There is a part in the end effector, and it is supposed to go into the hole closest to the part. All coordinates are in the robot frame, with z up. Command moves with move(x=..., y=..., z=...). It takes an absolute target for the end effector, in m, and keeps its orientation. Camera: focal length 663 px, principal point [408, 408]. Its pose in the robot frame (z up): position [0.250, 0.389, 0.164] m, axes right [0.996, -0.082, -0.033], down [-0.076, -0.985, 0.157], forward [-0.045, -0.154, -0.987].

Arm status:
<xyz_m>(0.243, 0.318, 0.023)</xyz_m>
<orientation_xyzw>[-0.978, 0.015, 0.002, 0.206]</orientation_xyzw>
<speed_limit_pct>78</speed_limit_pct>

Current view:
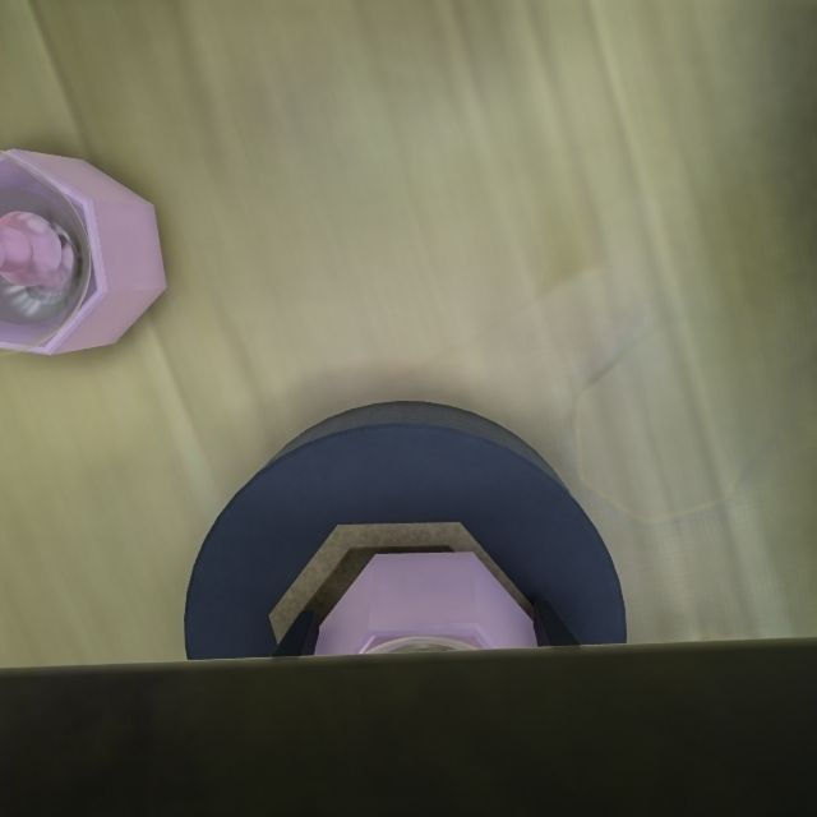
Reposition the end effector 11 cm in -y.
move(x=0.243, y=0.208, z=0.023)
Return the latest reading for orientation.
[-0.978, 0.015, 0.002, 0.206]
